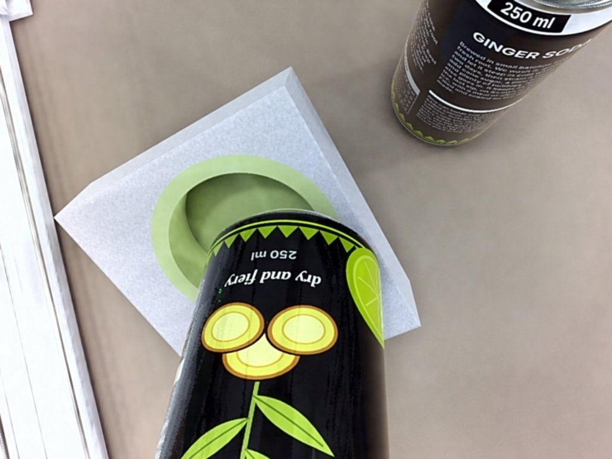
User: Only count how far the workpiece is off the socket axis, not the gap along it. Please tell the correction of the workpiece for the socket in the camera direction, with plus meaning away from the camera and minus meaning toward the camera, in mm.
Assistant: +8.7 mm

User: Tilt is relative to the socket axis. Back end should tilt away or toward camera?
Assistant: toward

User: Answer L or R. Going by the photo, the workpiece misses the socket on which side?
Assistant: R
